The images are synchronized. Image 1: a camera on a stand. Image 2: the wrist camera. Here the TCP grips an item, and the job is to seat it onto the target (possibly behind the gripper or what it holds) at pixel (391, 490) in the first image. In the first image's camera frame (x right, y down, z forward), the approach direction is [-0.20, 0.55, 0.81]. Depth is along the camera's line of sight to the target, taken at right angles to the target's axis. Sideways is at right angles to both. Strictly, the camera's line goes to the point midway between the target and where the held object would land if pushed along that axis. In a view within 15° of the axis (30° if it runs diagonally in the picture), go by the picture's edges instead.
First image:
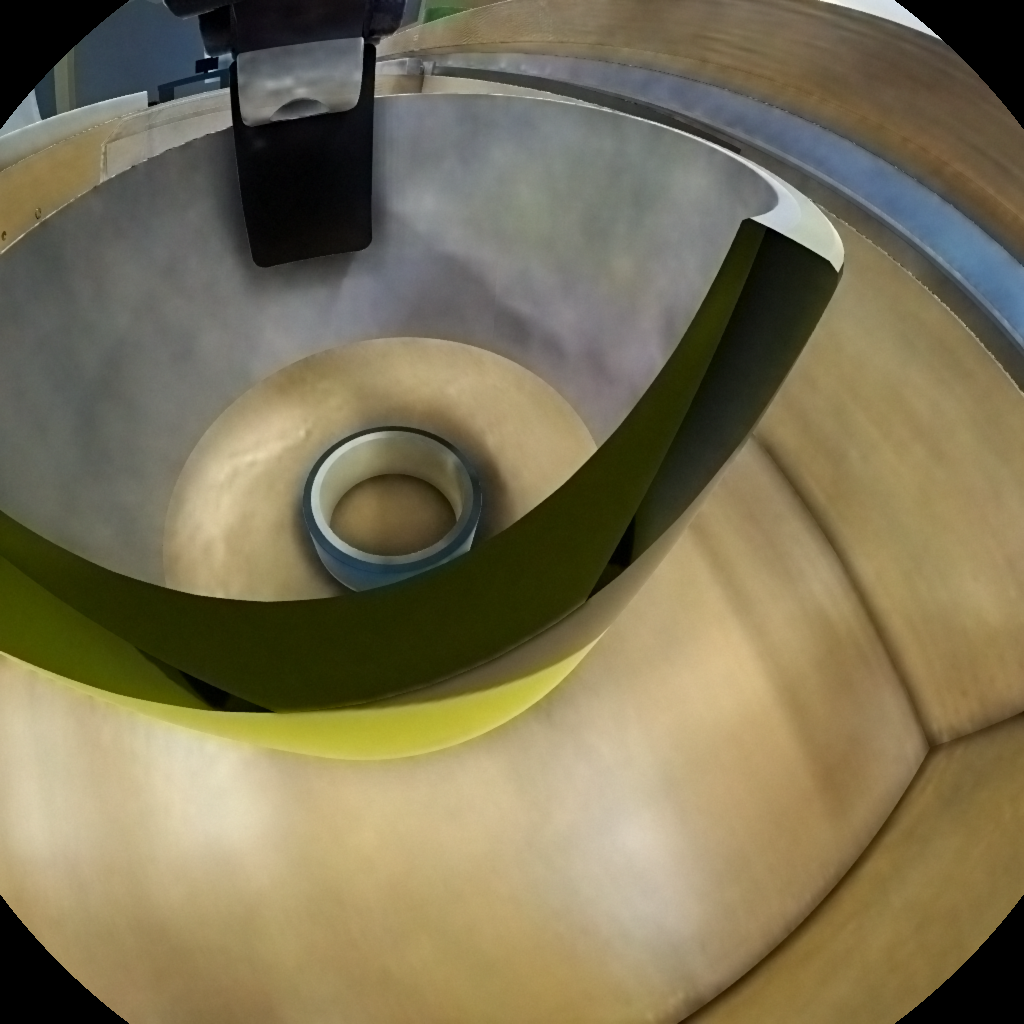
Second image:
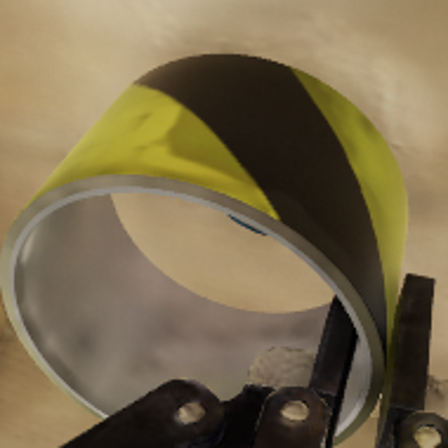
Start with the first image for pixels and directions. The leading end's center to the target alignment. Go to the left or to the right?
Right
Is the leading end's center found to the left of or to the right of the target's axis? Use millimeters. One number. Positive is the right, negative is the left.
-3.7
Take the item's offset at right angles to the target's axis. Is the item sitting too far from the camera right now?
No
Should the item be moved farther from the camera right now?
Yes
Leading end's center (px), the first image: (369, 475)
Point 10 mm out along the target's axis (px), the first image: (390, 455)
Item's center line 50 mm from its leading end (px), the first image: (300, 147)
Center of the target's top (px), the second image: (268, 193)
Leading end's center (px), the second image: (243, 203)
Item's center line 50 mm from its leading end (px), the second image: (182, 339)
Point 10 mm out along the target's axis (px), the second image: (257, 217)
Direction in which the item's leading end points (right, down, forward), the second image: [0.18, -0.55, 0.81]
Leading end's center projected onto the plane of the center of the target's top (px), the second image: (255, 178)
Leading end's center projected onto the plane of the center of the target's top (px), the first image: (372, 511)
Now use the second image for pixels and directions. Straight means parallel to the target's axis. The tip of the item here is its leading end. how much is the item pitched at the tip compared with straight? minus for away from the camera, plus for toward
-7°
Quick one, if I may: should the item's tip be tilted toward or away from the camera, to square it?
Toward
